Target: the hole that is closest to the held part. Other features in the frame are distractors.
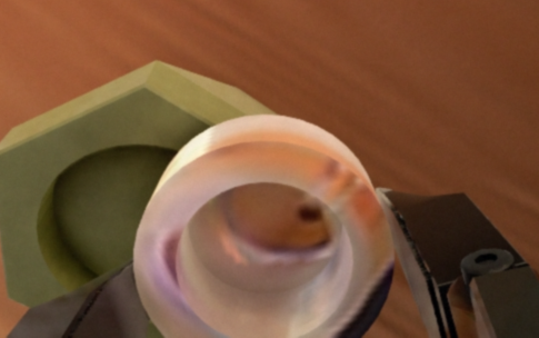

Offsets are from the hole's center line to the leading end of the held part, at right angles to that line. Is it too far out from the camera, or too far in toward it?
Too far in toward the camera, 14.2 mm.
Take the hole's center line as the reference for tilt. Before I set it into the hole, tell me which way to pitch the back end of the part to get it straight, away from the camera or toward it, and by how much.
Away from the camera by 10°
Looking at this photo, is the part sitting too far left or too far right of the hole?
It's sitting too far right.
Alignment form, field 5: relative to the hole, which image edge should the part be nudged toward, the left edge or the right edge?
Left edge
